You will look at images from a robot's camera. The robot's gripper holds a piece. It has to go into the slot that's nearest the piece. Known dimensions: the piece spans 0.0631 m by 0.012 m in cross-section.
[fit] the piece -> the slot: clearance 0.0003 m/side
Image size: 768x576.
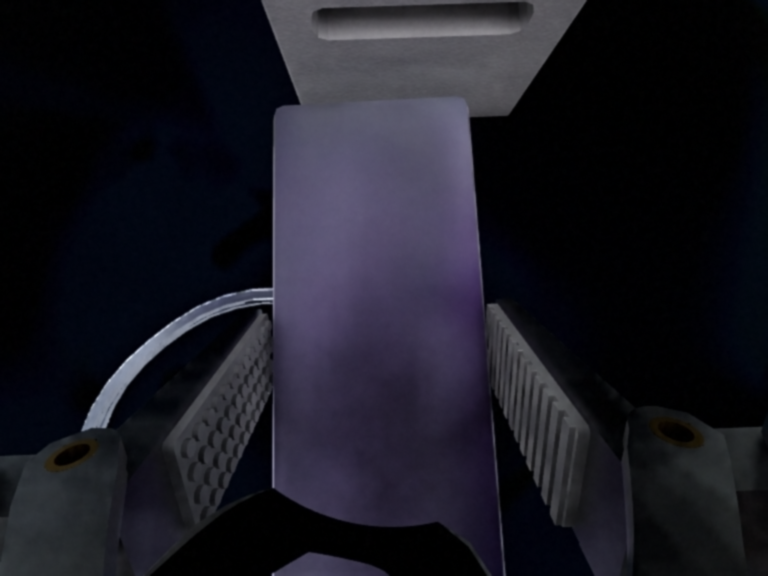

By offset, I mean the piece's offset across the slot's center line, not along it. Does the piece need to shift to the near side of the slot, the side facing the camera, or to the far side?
near
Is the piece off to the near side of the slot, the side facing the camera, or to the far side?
far
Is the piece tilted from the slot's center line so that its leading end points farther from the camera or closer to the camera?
Farther
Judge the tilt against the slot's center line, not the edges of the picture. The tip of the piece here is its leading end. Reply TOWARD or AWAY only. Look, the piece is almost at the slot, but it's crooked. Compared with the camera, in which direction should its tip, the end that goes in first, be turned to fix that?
TOWARD
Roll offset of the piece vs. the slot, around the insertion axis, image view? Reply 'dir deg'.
ccw 1.8
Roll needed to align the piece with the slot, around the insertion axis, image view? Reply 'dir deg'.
cw 1.8
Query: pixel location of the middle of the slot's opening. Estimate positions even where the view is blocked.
(421,21)
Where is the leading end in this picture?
(370,106)
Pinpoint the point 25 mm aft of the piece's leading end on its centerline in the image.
(373,178)
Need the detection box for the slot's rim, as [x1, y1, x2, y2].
[307, 1, 539, 40]
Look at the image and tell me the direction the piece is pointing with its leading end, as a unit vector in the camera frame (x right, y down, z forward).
[-0.04, -0.99, 0.15]
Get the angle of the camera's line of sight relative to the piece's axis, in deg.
56.2
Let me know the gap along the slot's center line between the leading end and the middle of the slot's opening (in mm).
16.0
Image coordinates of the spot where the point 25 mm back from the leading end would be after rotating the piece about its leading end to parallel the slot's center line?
(374,181)
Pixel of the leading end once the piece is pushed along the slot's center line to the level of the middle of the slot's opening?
(368,59)
